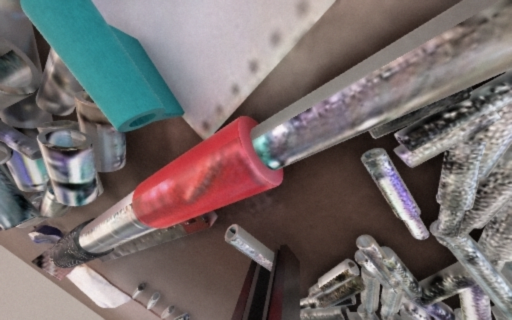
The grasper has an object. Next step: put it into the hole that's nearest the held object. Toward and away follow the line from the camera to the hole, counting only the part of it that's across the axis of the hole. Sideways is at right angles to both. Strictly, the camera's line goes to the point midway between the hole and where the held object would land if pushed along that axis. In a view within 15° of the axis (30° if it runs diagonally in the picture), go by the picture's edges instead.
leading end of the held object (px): [231, 232]
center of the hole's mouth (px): [143, 120]
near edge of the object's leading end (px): [235, 237]
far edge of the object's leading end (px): [227, 228]
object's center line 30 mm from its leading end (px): [266, 257]
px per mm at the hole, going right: 2.9
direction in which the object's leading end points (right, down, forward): [-0.59, -0.67, -0.46]
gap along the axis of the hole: 60 mm
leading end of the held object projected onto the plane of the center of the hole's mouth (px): [149, 118]

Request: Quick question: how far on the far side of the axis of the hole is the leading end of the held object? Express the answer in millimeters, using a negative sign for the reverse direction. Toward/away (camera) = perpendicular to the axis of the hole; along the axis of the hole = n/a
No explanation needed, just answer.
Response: 2

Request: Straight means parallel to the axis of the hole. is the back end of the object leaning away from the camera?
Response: yes

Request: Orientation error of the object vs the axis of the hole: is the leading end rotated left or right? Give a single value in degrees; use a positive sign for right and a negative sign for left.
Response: -14

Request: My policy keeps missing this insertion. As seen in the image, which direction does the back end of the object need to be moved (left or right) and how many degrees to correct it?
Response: Left, 14 degrees
